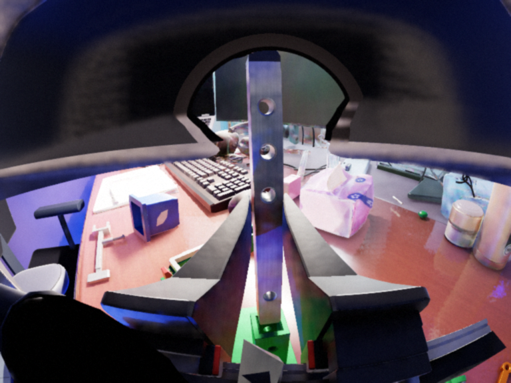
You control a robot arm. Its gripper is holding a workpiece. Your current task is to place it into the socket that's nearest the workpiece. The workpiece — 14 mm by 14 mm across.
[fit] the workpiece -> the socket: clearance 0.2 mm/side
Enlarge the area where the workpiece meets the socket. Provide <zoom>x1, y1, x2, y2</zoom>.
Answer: <zoom>220, 250, 330, 360</zoom>
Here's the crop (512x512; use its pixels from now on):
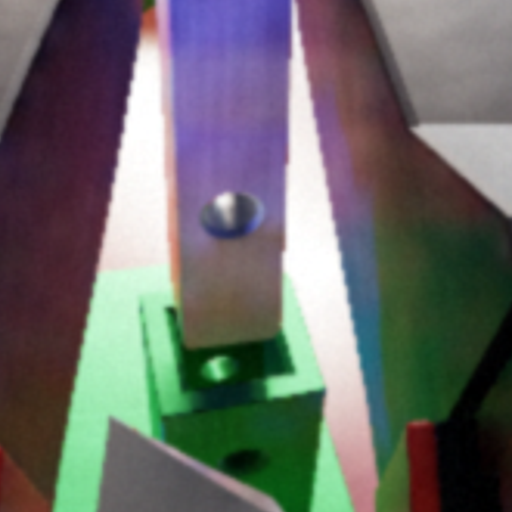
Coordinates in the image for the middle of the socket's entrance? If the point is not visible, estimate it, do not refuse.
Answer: [228, 340]
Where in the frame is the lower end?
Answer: [224, 314]
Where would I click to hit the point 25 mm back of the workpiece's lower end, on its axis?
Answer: [223, 191]
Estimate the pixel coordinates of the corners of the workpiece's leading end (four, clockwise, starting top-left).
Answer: [173, 288], [260, 278], [277, 341], [185, 353]
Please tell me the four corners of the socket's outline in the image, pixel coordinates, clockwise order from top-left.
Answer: [168, 309], [268, 294], [291, 372], [184, 390]
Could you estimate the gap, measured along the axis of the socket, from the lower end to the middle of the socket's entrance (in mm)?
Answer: 7.0
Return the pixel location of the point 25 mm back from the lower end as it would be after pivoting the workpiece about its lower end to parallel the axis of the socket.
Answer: [223, 201]
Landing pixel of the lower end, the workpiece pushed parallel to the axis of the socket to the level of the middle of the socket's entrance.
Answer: [224, 341]
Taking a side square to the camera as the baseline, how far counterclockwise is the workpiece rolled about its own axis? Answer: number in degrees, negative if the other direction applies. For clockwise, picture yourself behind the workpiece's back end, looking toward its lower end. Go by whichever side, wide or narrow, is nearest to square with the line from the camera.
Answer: 8.8
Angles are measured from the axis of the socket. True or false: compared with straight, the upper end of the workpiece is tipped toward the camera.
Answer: False
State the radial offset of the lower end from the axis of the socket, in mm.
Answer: 0.6
